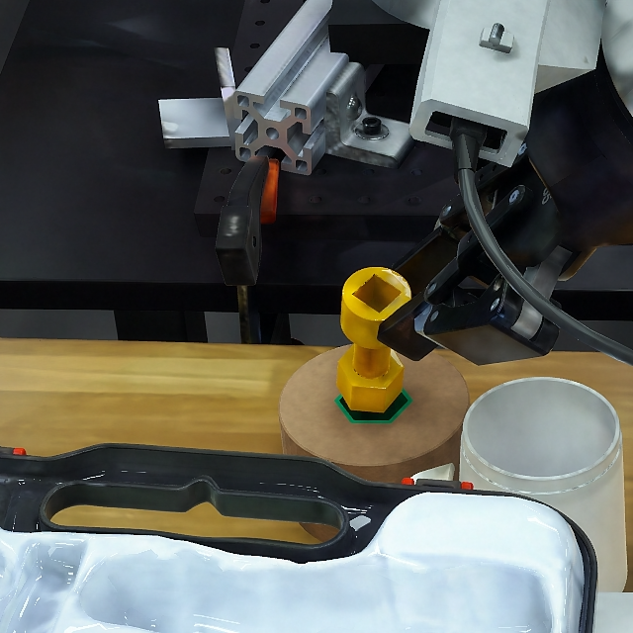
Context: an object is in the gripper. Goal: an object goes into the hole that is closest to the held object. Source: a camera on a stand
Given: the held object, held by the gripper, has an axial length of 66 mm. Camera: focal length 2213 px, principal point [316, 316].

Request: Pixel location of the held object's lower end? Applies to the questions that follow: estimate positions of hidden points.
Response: [369, 388]
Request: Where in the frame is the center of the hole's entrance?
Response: [373, 400]
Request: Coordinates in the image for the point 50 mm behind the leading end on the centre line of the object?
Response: [375, 317]
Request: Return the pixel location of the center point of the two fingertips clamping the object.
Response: [402, 314]
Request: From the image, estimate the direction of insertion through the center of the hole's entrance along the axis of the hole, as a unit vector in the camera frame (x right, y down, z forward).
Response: [0.08, 0.78, 0.62]
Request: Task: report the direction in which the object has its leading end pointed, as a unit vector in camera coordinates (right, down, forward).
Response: [-0.04, 0.62, 0.78]
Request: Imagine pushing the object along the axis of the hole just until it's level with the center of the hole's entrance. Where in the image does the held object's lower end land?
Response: [370, 400]
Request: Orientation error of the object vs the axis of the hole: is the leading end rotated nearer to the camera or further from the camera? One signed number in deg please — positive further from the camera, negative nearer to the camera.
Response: 14
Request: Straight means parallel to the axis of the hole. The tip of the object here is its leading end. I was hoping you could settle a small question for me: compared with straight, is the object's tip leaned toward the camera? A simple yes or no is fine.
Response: No
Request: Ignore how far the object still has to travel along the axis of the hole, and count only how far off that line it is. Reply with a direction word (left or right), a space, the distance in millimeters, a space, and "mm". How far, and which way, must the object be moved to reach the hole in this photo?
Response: right 1.5 mm
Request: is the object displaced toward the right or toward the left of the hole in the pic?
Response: toward the left
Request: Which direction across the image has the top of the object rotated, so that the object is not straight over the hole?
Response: Right
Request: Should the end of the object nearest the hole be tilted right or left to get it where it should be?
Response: right
